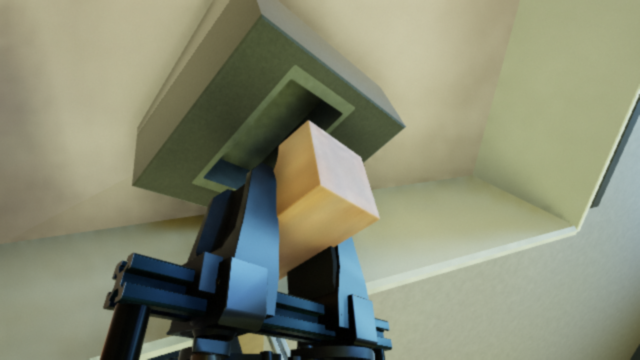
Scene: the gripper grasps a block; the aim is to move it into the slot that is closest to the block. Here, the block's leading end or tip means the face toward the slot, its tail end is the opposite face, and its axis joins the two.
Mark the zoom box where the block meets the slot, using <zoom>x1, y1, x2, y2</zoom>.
<zoom>120, 0, 430, 310</zoom>
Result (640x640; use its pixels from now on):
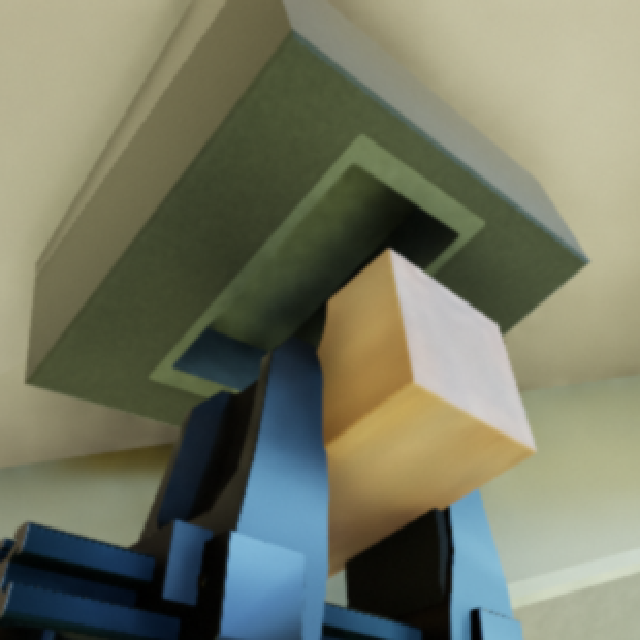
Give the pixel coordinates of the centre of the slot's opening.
[312, 302]
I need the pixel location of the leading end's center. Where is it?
[333, 378]
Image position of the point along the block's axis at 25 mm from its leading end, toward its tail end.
[343, 488]
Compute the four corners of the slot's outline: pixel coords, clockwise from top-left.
[352, 161], [461, 234], [283, 406], [170, 367]
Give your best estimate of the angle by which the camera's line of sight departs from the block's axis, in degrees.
49.1°
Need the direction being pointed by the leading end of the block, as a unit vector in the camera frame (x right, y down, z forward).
[-0.14, -0.75, 0.65]
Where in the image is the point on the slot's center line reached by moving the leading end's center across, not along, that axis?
[332, 378]
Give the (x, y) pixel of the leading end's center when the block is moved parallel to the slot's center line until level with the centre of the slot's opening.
[313, 302]
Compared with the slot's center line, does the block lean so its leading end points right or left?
right
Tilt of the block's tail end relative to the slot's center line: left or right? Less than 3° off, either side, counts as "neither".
left
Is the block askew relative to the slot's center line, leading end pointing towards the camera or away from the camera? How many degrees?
away, 1.6°
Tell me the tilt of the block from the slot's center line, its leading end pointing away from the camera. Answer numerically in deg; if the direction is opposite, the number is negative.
+1.6
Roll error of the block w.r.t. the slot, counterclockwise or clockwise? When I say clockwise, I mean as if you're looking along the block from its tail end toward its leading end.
clockwise
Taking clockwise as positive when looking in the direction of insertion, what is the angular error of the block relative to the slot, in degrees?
1.6°
